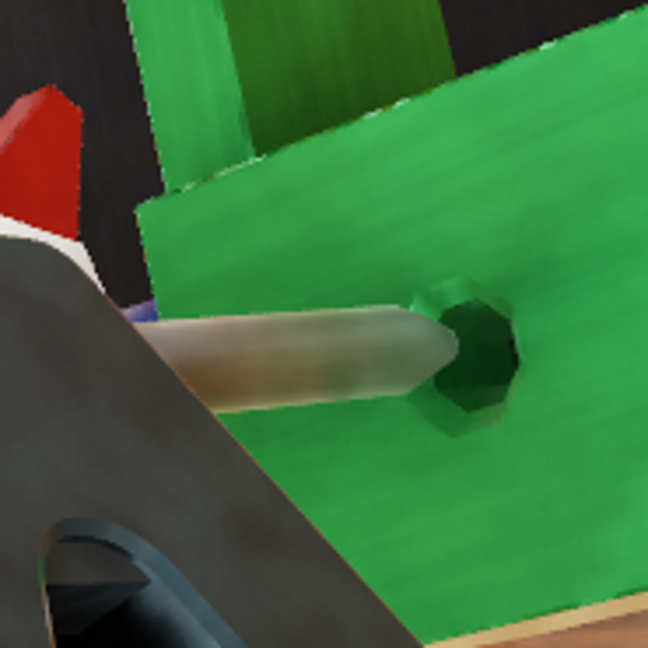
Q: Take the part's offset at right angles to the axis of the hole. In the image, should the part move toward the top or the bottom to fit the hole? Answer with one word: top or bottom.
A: bottom
